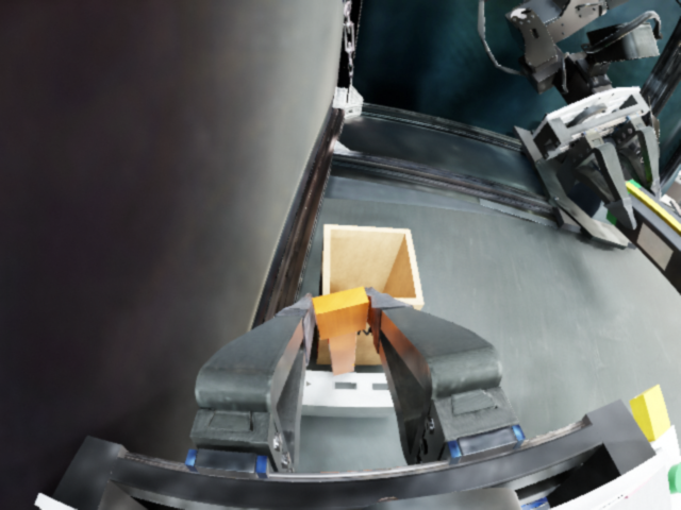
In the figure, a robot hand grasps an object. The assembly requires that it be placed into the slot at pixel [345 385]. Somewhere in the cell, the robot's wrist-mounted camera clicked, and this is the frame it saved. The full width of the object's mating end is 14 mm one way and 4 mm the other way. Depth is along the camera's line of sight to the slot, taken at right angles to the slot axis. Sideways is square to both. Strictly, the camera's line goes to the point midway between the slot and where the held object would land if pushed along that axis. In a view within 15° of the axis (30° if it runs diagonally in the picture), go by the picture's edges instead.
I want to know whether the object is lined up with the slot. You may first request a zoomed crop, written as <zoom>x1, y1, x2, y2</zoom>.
<zoom>290, 300, 400, 410</zoom>
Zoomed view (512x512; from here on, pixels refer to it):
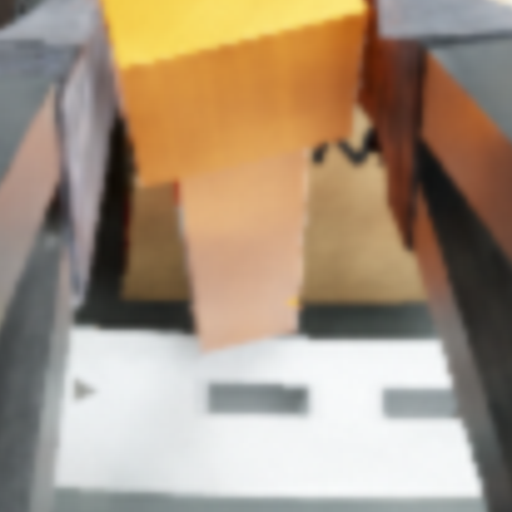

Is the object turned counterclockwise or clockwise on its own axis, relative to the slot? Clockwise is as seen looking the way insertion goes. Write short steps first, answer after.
Across its bottom, its midline runs from [198, 342] to [294, 318]
Matched to the slot, that would run from [197, 329] to [296, 330]
So it's rolled about 16° counterclockwise
Answer: Counterclockwise

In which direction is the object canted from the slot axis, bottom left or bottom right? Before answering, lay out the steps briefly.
Bottom at [246, 330]
50 mm back along its center line: [240, 197]
If it were straight, that would be at [292, 204]
The difference has a component of 50.1 px left
At about 8.95 px/mm, that's 50.1 / 8.95 = 5.6 mm
Its top leans asin(5.6 / 50) = 6° that way, so its bottom points right
Answer: Right

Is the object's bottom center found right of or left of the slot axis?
Left

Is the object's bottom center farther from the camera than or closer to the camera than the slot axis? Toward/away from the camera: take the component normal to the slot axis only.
Farther

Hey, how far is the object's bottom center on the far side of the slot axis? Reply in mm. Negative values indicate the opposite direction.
8.0
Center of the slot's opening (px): [258, 399]
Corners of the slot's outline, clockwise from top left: [207, 381], [310, 385], [310, 416], [206, 413]
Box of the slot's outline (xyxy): [206, 381, 310, 416]
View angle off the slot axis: 15°
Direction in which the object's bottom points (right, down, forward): [0.02, 0.62, 0.78]

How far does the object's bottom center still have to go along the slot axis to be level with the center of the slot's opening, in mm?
Hard to tell at this size: probably 0 to 12 mm. A closer look would settle it.
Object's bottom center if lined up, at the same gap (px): [261, 393]
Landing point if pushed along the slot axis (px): [244, 337]
